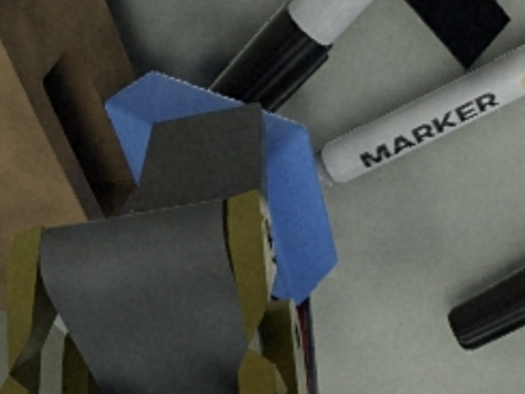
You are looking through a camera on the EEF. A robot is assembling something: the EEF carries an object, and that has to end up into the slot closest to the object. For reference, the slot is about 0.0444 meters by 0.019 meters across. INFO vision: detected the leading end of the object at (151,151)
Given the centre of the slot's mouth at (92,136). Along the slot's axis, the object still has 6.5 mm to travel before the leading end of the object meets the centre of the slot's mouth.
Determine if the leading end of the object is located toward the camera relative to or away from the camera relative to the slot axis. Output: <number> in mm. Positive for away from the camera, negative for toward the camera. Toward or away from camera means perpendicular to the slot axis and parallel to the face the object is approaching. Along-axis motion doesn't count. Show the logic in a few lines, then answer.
Leading end at (151,151), slot at (92,136)
Gap along the axis ≈ 6.5 mm
Pushed straight in, it lands at (130,152)
Its miss has a component of 36.2 px away from the camera
Scale that way ≈ 2.01 px/mm
Offset = 36.2 / 2.01 = 18.0 mm
Final answer: 18.0
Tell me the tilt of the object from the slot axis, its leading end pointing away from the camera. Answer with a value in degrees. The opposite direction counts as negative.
24
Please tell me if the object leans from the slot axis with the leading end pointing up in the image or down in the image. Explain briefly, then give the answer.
Leading end at (151,151)
50 mm back along its center line: (289,216)
If it were straight, that would be at (335,135)
The difference has a component of 72.5 px down in the image
At about 4.33 px/mm, that's 72.5 / 4.33 = 16.7 mm
Its tail end leans asin(16.7 / 50) = 20° that way, so its leading end points up in the image
Final answer: Up
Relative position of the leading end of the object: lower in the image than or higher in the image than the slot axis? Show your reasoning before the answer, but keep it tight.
Leading end at (151,151), slot at (92,136)
Gap along the axis ≈ 6.5 mm
Pushed straight in, it lands at (130,152)
Its miss has a component of 19.4 px down in the image
Scale that way ≈ 3.89 px/mm
Offset = 19.4 / 3.89 = 5.0 mm
Final answer: Lower
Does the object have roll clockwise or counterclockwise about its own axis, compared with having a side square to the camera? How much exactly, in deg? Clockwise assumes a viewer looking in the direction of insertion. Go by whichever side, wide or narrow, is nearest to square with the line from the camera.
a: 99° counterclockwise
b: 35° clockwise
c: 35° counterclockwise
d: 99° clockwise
b
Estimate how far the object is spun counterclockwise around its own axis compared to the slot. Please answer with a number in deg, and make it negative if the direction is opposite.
1
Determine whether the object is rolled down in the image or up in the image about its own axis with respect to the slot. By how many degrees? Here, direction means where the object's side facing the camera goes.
1° down
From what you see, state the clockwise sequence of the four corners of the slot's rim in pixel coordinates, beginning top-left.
(74,40), (136,182), (110,229), (40,81)
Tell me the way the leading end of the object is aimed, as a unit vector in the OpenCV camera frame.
[-0.66, -0.23, 0.71]
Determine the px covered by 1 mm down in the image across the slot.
4.0
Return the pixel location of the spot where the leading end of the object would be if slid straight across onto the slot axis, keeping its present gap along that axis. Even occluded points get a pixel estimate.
(114,134)
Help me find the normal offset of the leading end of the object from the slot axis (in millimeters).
18.7
